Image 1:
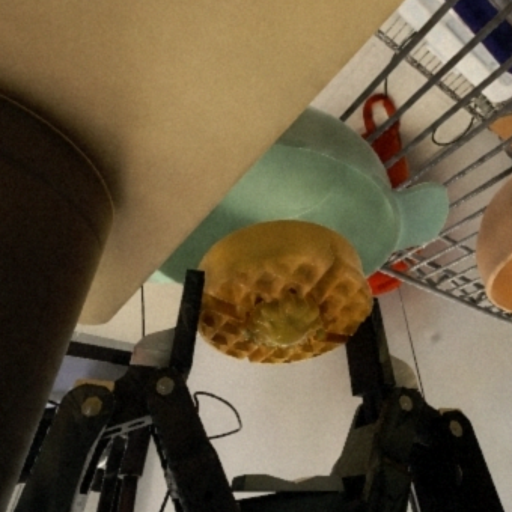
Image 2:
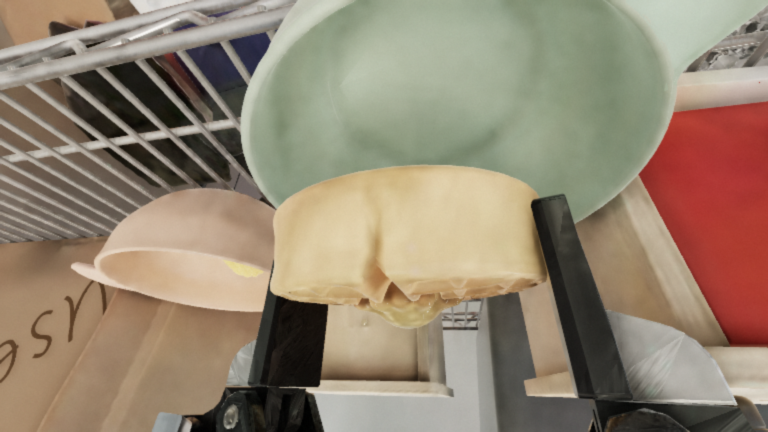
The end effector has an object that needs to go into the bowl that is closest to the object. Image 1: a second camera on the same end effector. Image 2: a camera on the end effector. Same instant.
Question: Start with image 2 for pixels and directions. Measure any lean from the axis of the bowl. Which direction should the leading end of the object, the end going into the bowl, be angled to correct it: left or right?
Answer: right
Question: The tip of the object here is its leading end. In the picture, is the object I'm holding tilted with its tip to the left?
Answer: Yes
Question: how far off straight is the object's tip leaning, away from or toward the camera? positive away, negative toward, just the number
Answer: -14°
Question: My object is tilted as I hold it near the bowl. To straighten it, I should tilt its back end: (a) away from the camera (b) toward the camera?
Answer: b
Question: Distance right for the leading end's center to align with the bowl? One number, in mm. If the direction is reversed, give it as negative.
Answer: 10.4
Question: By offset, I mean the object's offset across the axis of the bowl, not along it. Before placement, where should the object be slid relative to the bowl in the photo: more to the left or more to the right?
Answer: It should be slid more to the right.
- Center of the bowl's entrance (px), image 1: (263, 247)
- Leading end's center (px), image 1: (279, 280)
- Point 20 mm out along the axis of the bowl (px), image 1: (262, 286)
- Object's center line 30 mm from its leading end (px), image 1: (287, 338)
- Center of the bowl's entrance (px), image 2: (435, 186)
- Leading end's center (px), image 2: (403, 218)
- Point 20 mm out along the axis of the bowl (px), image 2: (439, 241)
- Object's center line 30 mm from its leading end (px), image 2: (409, 323)
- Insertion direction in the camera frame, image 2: [0.02, -0.85, 0.53]
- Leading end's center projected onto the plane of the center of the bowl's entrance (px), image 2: (402, 185)
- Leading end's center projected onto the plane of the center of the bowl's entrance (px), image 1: (279, 256)
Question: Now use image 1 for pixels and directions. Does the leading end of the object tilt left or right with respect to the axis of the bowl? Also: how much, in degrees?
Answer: Left, 6°
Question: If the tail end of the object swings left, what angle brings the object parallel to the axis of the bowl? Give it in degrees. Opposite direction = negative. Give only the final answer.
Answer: 6
